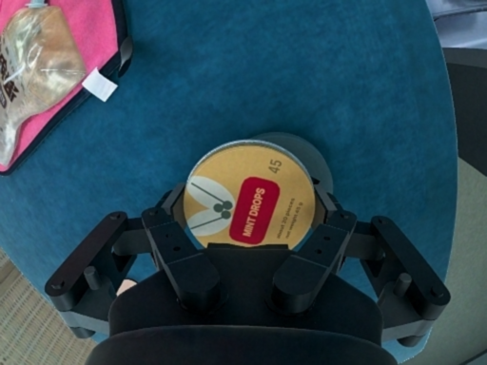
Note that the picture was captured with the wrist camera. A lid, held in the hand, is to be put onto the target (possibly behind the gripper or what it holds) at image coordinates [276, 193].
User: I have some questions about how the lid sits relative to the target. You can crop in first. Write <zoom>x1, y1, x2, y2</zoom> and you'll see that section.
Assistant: <zoom>80, 40, 380, 340</zoom>
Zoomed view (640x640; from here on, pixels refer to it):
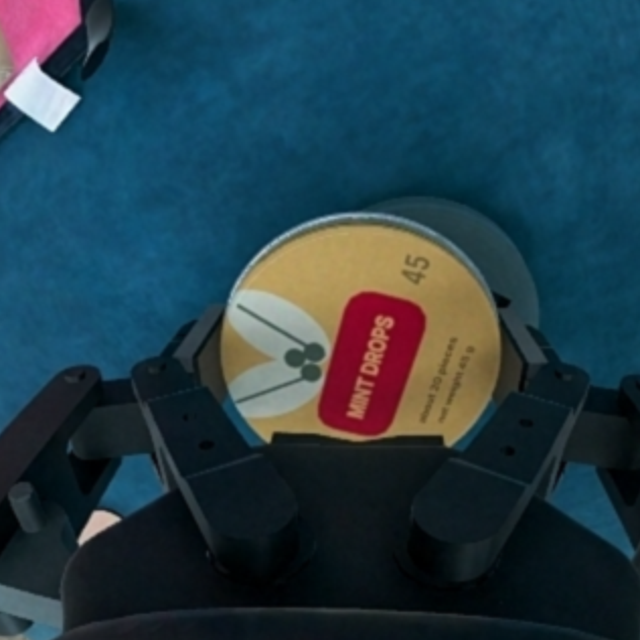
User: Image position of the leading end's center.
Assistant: (360, 351)
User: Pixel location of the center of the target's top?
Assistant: (418, 327)
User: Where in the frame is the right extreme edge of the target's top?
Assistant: (537, 335)
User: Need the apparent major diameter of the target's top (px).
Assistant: 243
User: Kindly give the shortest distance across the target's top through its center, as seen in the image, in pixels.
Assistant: 212
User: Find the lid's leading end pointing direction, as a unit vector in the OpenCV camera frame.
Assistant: [0.03, -0.36, 0.93]
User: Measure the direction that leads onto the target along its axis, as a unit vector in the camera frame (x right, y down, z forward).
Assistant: [0.11, -0.46, 0.88]
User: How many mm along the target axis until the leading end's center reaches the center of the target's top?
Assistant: 15 mm
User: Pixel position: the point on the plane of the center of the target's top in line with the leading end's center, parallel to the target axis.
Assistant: (365, 323)
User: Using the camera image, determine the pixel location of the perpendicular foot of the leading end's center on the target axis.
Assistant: (419, 355)
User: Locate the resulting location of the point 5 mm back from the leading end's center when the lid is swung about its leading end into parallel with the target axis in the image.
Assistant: (359, 361)
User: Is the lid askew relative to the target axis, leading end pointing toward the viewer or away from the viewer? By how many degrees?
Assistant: 6.5 degrees away
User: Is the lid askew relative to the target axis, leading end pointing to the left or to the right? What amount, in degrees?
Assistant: 4.1 degrees left
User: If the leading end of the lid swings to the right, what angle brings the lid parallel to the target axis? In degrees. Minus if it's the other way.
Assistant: +4.1
